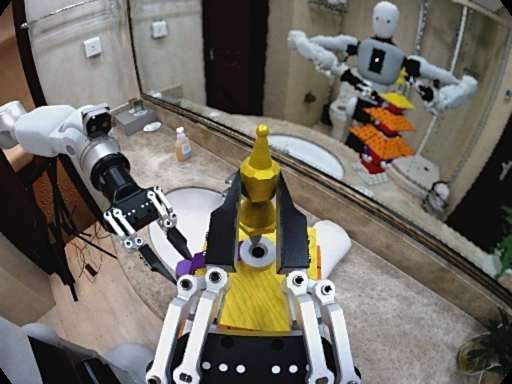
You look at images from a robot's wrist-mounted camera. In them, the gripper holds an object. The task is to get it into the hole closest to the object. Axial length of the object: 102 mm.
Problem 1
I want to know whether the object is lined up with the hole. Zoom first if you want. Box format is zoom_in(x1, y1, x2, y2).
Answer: zoom_in(200, 190, 300, 290)
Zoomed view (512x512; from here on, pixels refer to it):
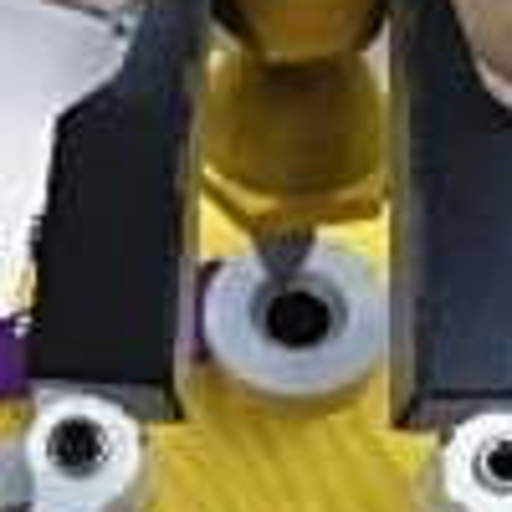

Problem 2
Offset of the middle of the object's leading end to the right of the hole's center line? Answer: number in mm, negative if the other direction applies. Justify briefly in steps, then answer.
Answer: Leading end at [280, 282], hole at [298, 310]
Gap along the axis ≈ 0.7 mm
Pushed straight in, it lands at [280, 284]
Its miss has a component of 18.8 px left
Scale that way ≈ 6.3 px/mm
Offset = 18.8 / 6.3 = 3.0 mm
So: -3.0

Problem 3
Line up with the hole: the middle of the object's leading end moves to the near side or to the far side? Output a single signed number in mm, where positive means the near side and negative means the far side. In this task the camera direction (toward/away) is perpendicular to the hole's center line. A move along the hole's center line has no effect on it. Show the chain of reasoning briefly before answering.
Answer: Leading end at [280, 282], hole at [298, 310]
Gap along the axis ≈ 0.7 mm
Pushed straight in, it lands at [280, 284]
Its miss has a component of 25.1 px to the far side
Scale that way ≈ 5.38 px/mm
Offset = 25.1 / 5.38 = 4.7 mm
So: +4.7

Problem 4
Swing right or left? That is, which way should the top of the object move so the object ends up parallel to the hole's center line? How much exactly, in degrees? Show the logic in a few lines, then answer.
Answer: Leading end at [280, 282]
50 mm back along its center line: [296, 55]
If it were straight, that would be at [287, 73]
The difference has a component of 7.9 px right
At about 7.98 px/mm, that's 7.9 / 7.98 = 1.0 mm
Its top leans asin(1.0 / 50) = 1° that way, so its leading end points left
So: Left, 1°

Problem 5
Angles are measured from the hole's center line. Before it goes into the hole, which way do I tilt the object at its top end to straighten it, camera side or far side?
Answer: Camera side

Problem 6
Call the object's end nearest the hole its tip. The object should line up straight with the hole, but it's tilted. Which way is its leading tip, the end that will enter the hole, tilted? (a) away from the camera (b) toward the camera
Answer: b
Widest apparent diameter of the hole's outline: 93 px
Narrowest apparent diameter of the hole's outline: 79 px
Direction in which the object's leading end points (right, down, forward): [-0.04, 0.76, 0.65]
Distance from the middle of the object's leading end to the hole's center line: 5.5 mm
